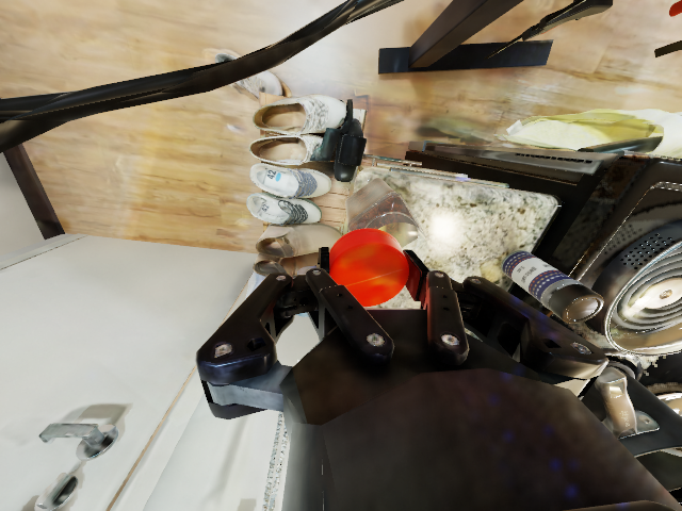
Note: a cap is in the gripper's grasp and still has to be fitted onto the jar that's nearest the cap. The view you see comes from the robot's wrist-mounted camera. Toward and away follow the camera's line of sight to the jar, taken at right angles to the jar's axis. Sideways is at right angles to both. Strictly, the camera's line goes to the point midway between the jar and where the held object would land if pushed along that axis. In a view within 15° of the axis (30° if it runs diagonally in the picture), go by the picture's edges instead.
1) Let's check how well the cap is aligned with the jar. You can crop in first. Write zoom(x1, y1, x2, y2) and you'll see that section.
zoom(210, 150, 460, 400)
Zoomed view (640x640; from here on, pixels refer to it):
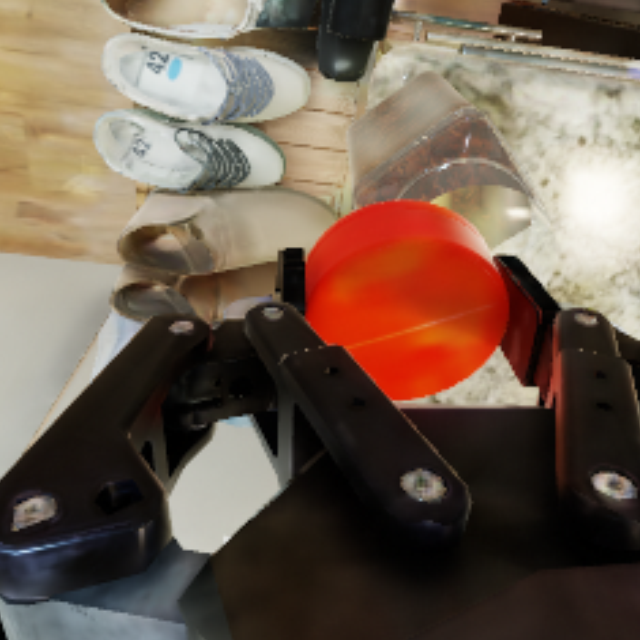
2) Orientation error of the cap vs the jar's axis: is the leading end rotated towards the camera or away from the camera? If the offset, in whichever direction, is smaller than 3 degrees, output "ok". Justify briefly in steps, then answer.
If it were straight, the cap would be seen about 30° from end-on
It's seen about 35° from end-on
Its rear end leans 35 - 30 = 5° away from the camera, so its leading end points towards the camera
Answer: towards
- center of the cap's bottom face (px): (396, 282)
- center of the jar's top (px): (474, 261)
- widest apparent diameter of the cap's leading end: 191 px
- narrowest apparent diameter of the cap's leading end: 152 px
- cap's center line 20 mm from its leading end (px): (406, 325)
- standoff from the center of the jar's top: 8.8 mm
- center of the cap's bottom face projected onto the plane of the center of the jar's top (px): (392, 268)
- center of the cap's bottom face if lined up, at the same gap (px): (481, 275)
